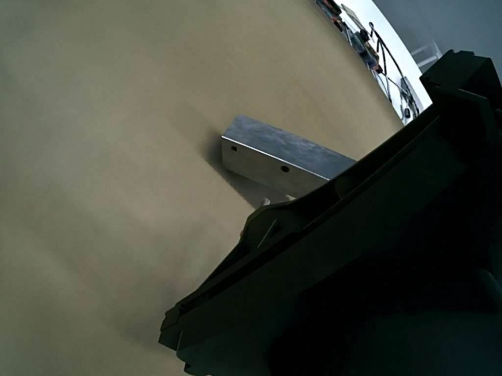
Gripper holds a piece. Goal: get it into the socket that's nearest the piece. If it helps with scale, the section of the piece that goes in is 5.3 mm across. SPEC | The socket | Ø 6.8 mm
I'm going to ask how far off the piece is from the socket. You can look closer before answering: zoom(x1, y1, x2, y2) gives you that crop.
zoom(220, 120, 320, 220)
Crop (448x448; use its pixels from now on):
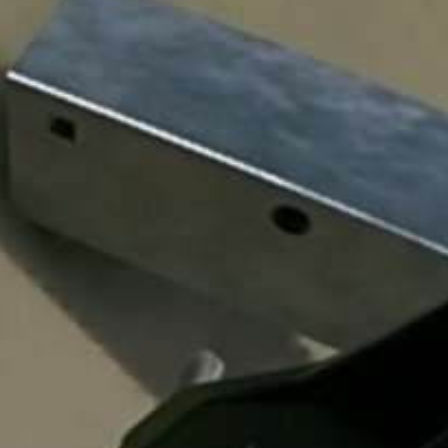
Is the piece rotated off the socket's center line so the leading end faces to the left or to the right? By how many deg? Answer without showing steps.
Right, 1°
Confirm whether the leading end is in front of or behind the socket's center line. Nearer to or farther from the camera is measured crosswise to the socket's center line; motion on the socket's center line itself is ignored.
In front
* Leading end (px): (208, 359)
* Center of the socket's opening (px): (291, 220)
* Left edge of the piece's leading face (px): (191, 351)
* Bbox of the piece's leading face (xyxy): [191, 347, 226, 372]
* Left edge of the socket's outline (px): (271, 211)
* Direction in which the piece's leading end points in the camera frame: [0.43, -0.75, 0.50]
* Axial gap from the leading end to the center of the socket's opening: 31.8 mm
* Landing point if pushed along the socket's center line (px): (288, 193)
